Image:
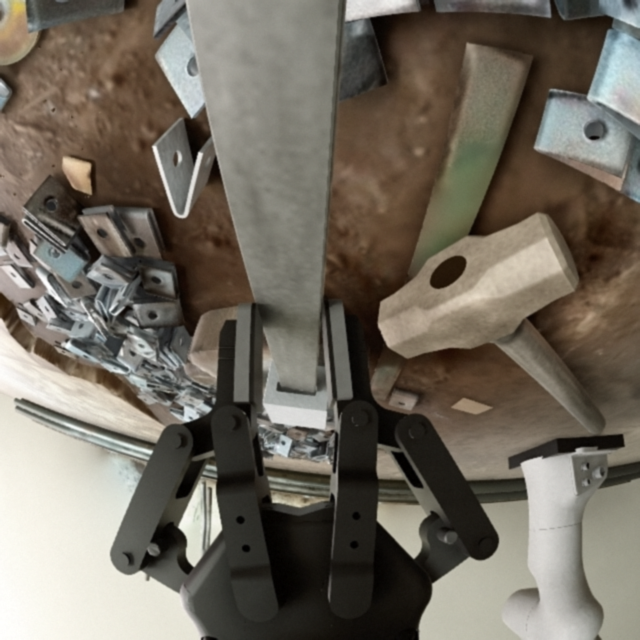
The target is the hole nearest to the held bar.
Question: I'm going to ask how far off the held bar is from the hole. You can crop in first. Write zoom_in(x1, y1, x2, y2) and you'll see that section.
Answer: zoom_in(250, 320, 360, 430)
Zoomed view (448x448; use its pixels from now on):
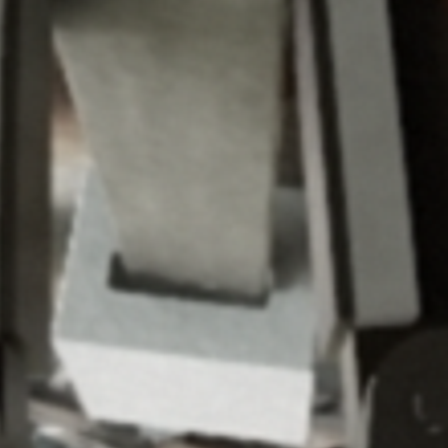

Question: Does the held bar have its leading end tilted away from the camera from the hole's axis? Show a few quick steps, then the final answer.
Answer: Leading end at (197, 272)
50 mm back along its center line: (186, 185)
If it were straight, that would be at (179, 146)
The difference has a component of 38.4 px toward the camera
At about 6.49 px/mm, that's 38.4 / 6.49 = 5.9 mm
Its back end leans asin(5.9 / 50) = 7° that way, so its leading end points away from the camera
Answer: yes

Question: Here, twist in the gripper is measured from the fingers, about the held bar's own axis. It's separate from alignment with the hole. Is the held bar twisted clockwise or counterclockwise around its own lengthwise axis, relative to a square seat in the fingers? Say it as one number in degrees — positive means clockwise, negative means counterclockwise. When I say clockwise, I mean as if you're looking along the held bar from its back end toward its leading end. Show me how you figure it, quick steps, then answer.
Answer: Across its leading end, its midline runs from (128, 258) to (267, 286)
Square in the fingers, that would run from (126, 275) to (268, 269)
So it's rolled about 14° clockwise
Answer: 14

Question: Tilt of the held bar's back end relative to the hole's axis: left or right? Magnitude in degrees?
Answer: 0°

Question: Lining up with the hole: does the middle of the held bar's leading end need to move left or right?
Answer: left

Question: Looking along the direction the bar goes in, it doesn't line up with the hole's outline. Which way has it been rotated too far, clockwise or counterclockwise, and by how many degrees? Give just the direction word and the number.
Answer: clockwise 4

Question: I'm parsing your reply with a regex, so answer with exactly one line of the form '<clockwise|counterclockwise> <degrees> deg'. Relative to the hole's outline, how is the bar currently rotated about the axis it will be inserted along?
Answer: clockwise 4 deg
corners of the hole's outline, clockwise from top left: (112, 249), (273, 268), (267, 310), (105, 289)
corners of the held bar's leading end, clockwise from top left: (130, 247), (269, 275), (264, 297), (125, 269)
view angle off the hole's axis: 21°
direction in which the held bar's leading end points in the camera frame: [-0.03, 0.43, 0.90]
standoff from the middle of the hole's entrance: 0.7 mm
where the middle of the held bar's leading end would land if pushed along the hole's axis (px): (197, 274)
